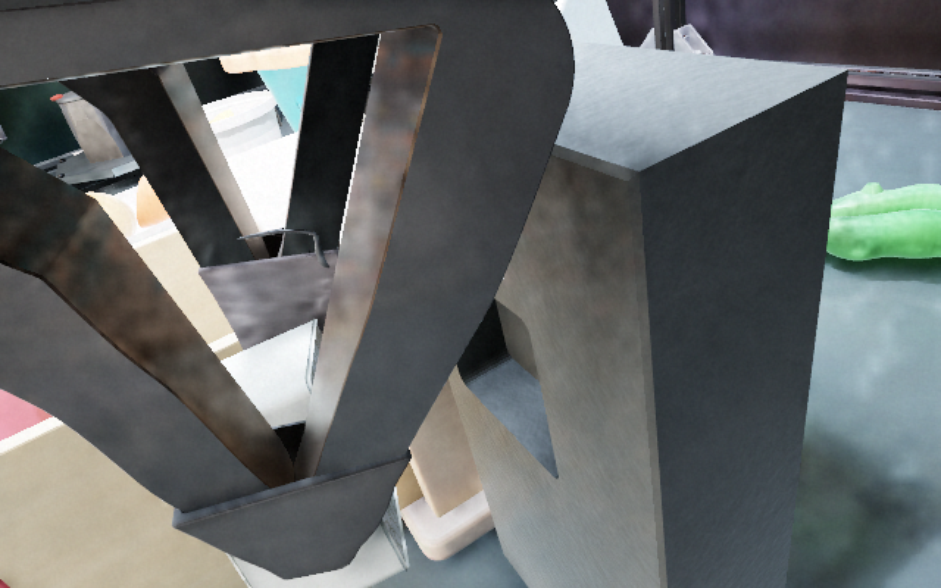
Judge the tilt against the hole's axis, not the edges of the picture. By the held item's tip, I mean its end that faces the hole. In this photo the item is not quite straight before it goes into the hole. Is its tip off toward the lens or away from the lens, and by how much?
Toward the lens, 12°
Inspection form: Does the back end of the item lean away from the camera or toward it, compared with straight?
The back end leans 12° away from the camera.
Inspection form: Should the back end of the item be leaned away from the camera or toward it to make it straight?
The back end should be leaned 12° toward the camera.
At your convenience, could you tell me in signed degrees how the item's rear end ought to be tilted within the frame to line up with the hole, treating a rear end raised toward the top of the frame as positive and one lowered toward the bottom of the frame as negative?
-4°
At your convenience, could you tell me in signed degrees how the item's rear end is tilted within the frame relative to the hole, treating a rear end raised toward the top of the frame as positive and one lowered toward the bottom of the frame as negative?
+4°
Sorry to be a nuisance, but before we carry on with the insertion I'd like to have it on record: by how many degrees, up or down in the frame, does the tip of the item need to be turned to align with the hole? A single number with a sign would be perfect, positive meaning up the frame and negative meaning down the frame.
+4°
